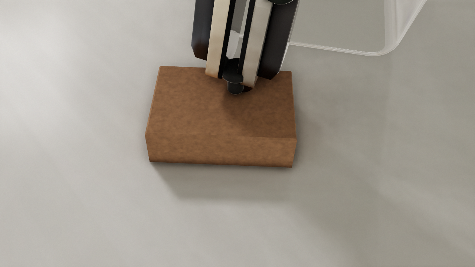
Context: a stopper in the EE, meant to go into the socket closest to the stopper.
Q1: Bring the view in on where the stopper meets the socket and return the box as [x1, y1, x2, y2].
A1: [180, 30, 280, 130]
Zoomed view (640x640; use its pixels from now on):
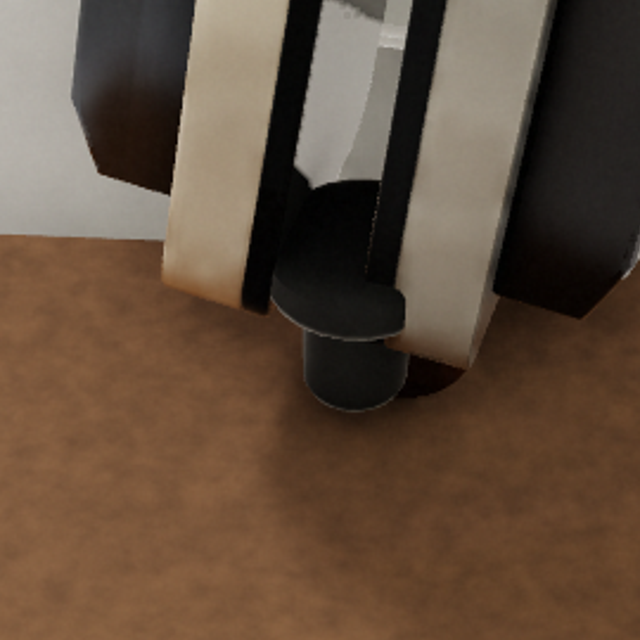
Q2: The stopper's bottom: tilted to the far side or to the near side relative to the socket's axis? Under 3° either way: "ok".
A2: ok
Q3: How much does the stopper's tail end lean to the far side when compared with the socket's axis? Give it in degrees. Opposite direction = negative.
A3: -1
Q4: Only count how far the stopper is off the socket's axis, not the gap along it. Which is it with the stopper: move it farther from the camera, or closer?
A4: Move it farther from the camera, 3.9 mm.
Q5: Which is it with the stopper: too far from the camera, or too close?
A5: Too close to the camera, 3.9 mm.
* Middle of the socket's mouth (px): [399, 344]
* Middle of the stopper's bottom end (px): [355, 381]
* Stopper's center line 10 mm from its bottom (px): [359, 249]
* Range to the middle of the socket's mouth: 17.4 cm
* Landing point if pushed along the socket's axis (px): [354, 388]
